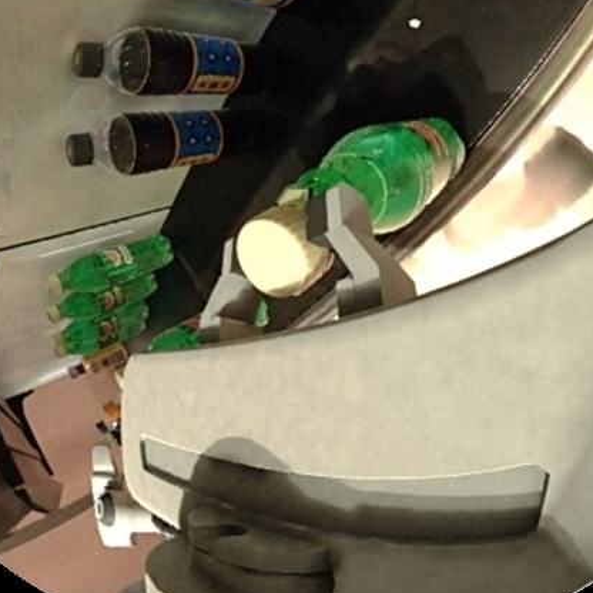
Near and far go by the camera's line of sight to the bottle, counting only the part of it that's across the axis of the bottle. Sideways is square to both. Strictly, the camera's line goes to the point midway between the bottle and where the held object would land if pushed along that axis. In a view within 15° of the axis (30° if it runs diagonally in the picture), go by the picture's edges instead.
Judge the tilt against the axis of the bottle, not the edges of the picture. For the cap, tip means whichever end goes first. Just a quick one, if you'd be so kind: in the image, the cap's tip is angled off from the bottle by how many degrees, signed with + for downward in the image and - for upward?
-3.0°
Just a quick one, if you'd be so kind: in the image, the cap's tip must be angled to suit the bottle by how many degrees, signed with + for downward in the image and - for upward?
+3.0°
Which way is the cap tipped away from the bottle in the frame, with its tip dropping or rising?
rising
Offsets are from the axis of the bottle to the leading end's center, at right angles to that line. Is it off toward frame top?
No
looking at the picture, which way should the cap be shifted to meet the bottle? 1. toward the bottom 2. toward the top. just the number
2
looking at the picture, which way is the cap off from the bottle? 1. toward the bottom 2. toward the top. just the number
1
